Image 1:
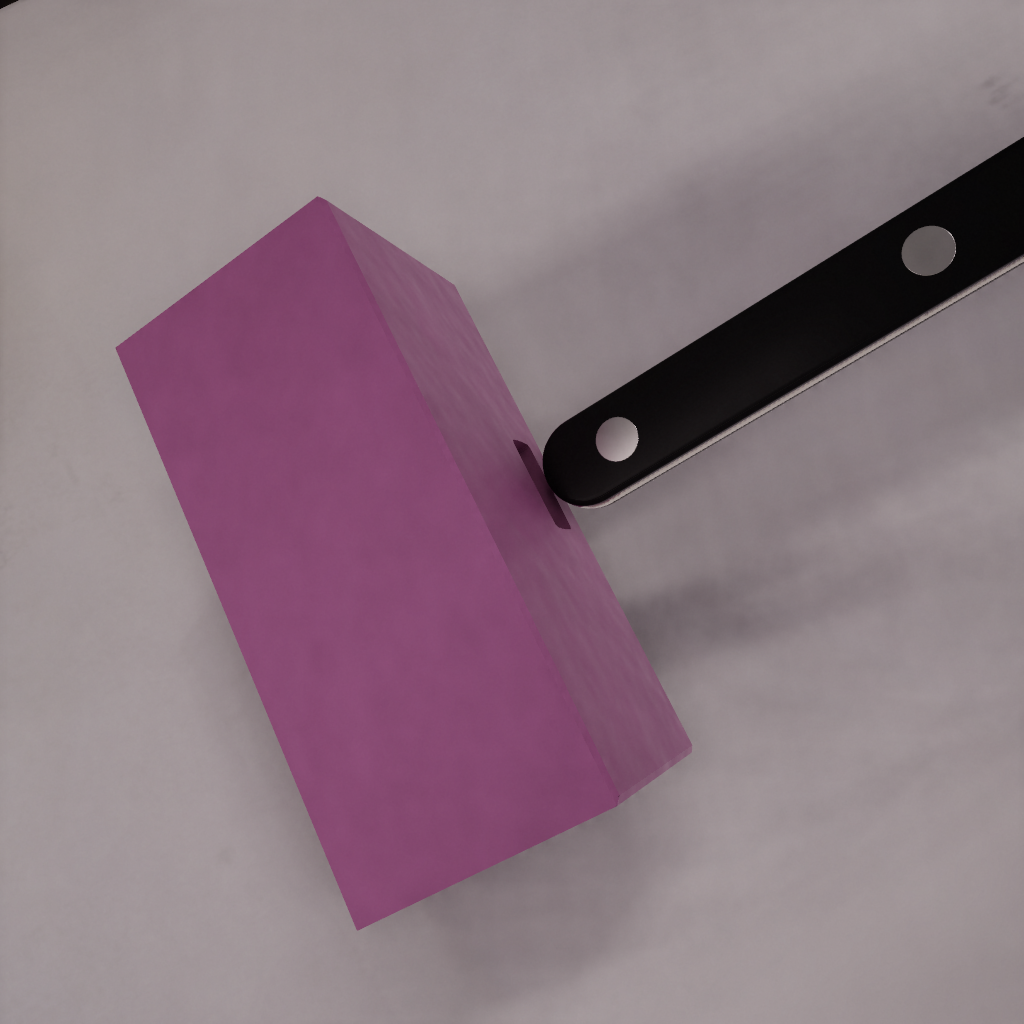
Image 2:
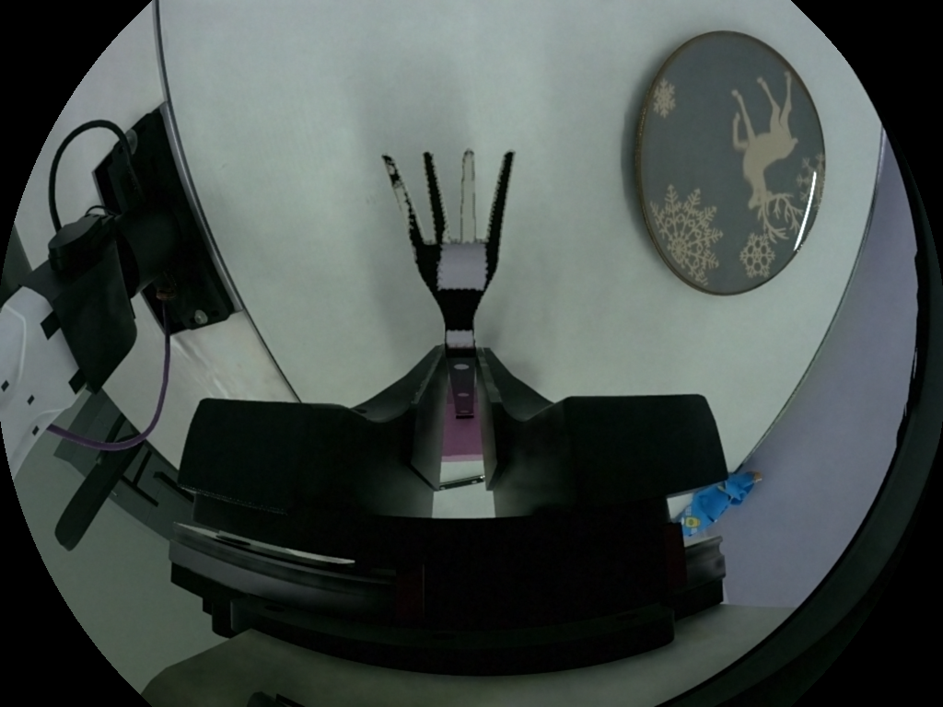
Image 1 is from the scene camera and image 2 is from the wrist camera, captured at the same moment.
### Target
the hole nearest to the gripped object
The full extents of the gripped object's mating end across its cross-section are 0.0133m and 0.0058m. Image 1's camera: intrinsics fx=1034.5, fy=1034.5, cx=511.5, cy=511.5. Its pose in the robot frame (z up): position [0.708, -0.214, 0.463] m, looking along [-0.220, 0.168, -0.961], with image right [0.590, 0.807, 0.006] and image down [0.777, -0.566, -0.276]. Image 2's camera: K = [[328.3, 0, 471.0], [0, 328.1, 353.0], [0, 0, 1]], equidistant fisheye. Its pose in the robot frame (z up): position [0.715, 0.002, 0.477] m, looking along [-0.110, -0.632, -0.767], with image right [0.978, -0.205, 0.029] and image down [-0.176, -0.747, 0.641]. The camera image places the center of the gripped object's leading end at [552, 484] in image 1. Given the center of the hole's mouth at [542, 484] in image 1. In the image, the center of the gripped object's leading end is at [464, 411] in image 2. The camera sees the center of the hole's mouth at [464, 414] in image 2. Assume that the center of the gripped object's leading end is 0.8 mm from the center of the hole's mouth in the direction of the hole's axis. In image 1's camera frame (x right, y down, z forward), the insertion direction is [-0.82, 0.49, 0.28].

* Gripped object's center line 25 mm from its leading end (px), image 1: [700, 396]
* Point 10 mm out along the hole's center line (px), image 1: [600, 449]
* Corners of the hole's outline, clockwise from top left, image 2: [454, 409], [474, 408], [474, 418], [454, 419]
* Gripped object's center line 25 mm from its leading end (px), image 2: [464, 403]
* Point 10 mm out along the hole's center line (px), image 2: [463, 410]
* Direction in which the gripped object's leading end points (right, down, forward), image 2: [-0.01, 0.38, 0.92]
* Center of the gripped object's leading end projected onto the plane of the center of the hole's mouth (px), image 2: [464, 411]
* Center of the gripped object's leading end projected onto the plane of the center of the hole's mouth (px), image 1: [547, 487]
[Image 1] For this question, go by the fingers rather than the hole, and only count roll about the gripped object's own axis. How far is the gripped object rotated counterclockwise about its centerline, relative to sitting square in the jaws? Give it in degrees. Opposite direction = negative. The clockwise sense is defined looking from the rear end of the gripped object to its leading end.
0
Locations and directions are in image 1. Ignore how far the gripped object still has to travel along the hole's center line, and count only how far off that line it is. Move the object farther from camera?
No
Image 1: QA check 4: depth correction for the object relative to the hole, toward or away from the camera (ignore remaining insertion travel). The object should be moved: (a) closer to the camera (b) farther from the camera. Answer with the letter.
a
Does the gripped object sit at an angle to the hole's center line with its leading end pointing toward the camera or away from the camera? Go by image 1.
Away
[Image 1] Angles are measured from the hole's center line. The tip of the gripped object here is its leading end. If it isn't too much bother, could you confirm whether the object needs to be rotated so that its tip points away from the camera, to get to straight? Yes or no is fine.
No
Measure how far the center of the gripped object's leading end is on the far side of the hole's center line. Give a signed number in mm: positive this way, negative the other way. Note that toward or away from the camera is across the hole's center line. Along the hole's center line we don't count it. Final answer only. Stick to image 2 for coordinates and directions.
2
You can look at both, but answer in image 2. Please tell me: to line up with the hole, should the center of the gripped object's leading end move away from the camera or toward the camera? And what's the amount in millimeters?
2 mm toward
